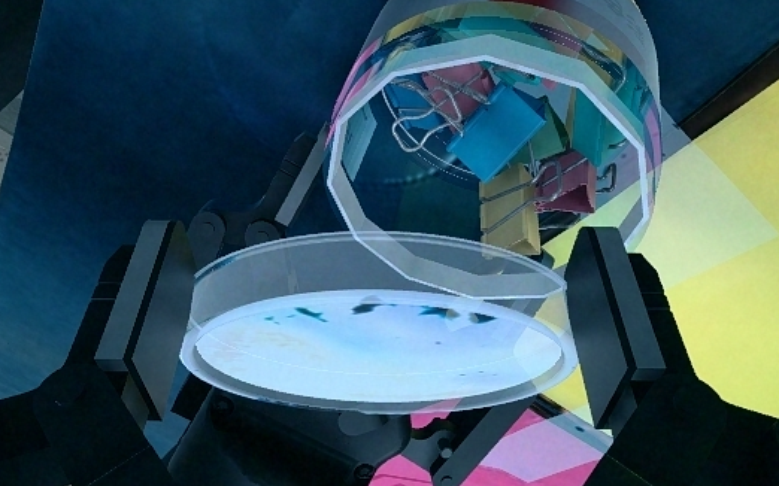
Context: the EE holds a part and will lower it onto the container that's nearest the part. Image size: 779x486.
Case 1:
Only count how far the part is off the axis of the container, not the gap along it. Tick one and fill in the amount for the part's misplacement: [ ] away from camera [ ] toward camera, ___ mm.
Away from camera, 11 mm

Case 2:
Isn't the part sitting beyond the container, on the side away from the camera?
Yes

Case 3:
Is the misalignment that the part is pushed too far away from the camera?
Yes

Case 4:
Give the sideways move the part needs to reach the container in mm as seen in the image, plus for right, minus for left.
+19 mm

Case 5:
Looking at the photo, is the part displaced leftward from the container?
Yes

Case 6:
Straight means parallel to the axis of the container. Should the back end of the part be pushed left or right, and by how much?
Left, 14°

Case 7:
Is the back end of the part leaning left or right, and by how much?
Right, 14°

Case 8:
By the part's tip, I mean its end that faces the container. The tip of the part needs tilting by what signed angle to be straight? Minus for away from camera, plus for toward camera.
-14°
